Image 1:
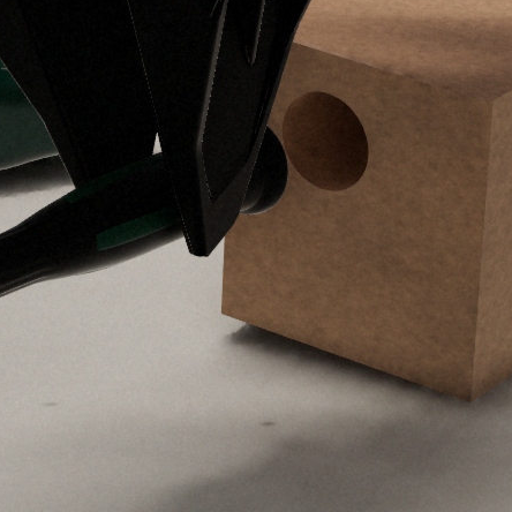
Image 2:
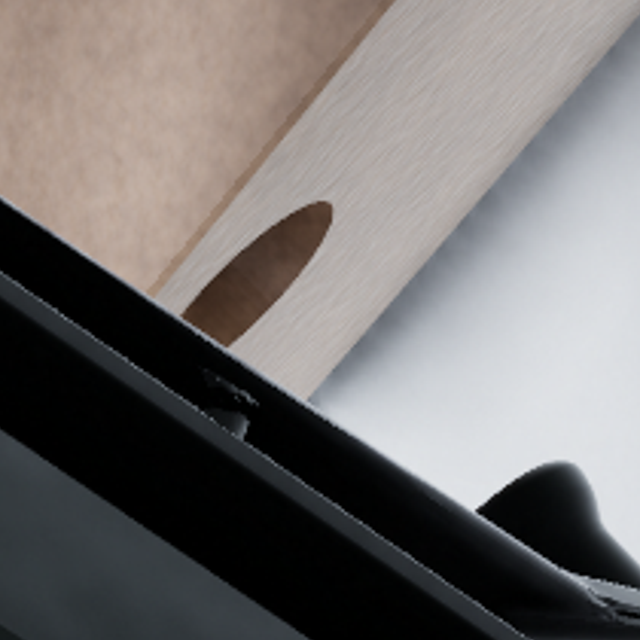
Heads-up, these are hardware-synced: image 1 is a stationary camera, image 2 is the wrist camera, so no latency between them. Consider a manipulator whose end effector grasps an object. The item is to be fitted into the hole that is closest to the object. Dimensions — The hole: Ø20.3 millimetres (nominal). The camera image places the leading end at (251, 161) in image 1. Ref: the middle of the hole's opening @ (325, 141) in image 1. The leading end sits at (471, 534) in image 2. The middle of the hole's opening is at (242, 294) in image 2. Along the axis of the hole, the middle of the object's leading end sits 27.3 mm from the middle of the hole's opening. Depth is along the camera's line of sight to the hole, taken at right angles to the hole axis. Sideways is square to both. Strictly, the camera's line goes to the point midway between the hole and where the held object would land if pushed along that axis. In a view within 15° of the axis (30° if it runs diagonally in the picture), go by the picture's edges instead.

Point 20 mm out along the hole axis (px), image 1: (265, 173)
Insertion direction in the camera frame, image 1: [0.55, -0.30, 0.78]
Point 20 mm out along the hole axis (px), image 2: (416, 471)
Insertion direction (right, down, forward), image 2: [-0.70, -0.71, 0.05]
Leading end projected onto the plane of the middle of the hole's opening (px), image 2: (226, 285)
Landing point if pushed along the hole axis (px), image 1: (333, 118)
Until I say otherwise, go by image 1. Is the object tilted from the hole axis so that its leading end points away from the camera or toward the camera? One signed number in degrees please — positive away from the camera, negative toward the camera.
3
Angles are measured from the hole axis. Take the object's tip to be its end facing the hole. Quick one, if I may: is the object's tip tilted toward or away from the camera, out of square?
Away
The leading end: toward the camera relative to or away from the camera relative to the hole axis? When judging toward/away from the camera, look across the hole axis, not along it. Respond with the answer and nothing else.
Toward
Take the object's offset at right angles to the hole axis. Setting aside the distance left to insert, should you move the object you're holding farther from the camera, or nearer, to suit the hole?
Farther
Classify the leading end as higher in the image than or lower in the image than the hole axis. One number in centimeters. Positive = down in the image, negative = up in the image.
-0.32
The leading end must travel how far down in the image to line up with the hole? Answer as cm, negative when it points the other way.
0.32
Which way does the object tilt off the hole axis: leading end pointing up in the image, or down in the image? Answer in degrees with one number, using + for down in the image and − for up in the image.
3
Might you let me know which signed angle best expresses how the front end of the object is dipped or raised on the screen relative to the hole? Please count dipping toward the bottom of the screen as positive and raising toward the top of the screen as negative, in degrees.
+3°
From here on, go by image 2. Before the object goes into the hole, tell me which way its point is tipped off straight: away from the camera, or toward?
Away
